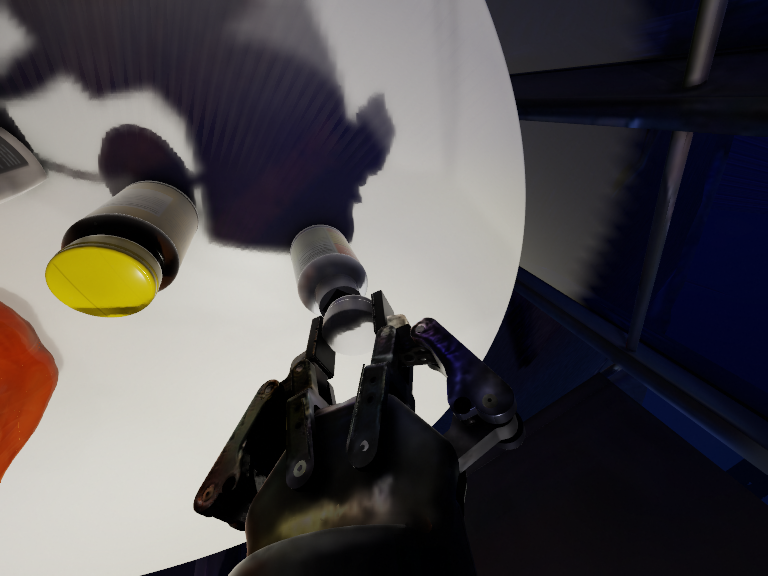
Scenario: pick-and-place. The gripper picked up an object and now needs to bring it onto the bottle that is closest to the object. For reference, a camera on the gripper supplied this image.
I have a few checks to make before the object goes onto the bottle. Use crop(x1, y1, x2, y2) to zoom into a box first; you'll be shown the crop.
crop(300, 240, 410, 350)
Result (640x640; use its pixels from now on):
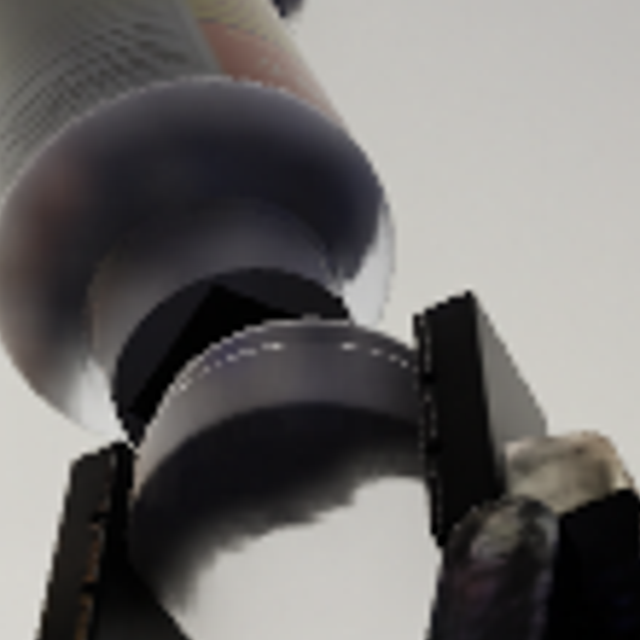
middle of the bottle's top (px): [240, 377]
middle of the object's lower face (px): [312, 448]
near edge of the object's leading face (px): [265, 324]
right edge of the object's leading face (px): [463, 409]
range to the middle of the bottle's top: 21.3 cm
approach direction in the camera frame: [-0.34, -0.52, 0.78]
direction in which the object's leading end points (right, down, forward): [-0.08, -0.54, 0.83]
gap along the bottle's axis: 19.5 mm
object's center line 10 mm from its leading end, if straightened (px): [335, 502]
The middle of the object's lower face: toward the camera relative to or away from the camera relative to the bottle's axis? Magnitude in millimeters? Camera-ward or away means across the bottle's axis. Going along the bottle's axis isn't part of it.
1.4 mm toward
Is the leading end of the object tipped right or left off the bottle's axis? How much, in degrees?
15° right
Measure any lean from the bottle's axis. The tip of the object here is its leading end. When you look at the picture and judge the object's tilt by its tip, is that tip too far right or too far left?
The tip is too far right.
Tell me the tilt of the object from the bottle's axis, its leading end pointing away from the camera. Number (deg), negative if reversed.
4
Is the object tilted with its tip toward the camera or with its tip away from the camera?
It's tilted 4° with its tip away from the camera.
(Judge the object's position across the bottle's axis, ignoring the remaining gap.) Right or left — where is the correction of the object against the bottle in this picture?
Left
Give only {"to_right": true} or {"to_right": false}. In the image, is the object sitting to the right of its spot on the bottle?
{"to_right": true}
